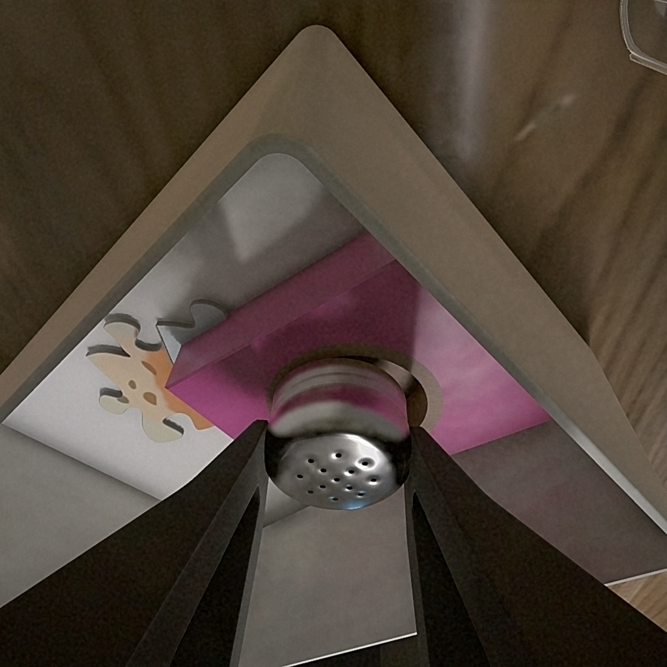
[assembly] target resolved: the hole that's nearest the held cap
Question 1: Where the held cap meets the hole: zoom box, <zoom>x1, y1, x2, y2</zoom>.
<zoom>200, 240, 510, 550</zoom>
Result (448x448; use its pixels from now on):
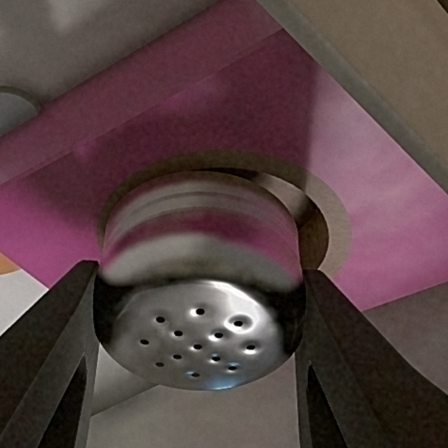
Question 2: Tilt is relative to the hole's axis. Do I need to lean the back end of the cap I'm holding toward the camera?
No.
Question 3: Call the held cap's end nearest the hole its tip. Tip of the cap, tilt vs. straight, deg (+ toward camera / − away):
-2°
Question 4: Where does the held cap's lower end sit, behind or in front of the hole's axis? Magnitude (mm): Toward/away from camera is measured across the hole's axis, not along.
2.0 mm in front
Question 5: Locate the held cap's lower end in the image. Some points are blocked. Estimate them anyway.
(201, 242)
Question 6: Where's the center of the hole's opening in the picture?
(223, 243)
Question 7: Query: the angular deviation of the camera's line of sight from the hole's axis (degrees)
50
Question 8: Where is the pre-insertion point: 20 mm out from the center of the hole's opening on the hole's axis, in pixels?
(222, 342)
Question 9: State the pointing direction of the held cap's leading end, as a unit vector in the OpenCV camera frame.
[0.03, -0.62, 0.78]
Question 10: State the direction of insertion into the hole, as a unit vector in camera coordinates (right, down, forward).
[0.04, -0.65, 0.76]
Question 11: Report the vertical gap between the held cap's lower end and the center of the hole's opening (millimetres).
1.5
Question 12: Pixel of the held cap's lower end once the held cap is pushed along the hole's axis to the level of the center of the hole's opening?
(201, 235)
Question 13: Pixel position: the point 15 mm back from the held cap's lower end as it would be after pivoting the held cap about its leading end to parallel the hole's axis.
(198, 315)
